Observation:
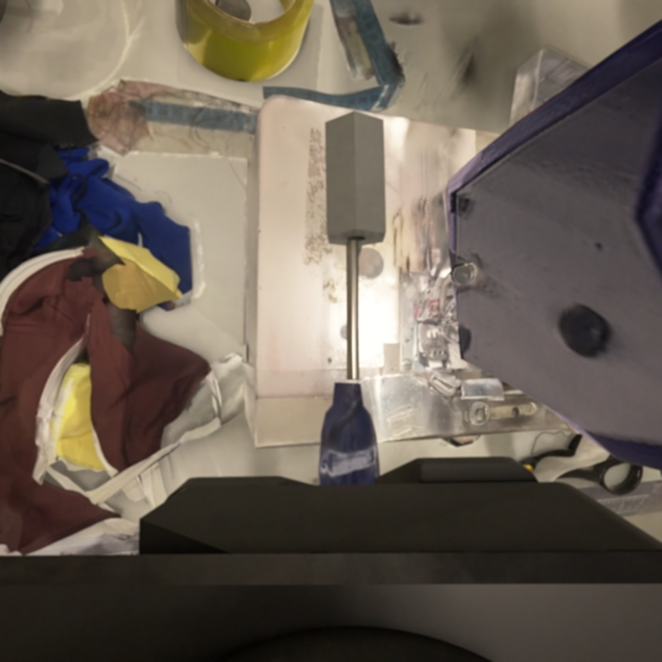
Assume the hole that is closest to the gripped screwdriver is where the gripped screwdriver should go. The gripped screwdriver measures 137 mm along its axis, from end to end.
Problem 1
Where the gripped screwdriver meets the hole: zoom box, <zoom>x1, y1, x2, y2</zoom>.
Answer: <zoom>310, 210, 410, 310</zoom>
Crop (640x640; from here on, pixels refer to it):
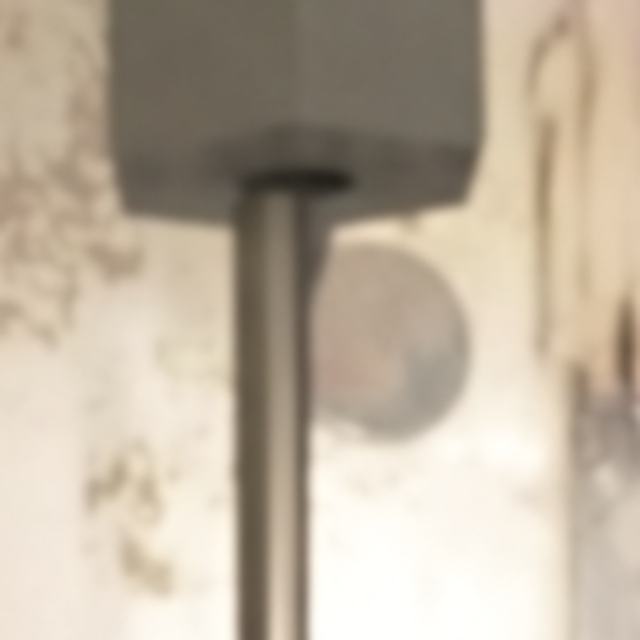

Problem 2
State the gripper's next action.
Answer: Tilt the gripped screwdriver's rear end 3 deg away from the camera, pivoting on its leading end. Shift the gripped screwdriver 2 mm right and 2 mm away from the camera. Then guide it straight in.

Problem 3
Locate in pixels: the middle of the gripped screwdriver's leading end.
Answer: (271, 200)

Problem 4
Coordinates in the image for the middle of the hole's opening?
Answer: (296, 184)

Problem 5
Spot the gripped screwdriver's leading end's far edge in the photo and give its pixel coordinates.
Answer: (271, 213)

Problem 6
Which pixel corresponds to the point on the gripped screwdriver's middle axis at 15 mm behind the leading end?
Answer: (275, 450)

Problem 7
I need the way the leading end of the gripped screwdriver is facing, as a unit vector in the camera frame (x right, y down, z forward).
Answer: [-0.01, -0.99, 0.10]

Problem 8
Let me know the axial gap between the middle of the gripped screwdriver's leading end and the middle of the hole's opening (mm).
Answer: 1

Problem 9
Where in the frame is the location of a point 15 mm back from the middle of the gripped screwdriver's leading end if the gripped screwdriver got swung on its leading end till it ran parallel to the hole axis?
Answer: (275, 453)

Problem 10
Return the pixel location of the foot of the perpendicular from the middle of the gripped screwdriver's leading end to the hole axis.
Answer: (296, 208)

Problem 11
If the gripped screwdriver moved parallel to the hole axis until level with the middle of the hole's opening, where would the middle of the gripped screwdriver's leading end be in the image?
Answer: (270, 176)
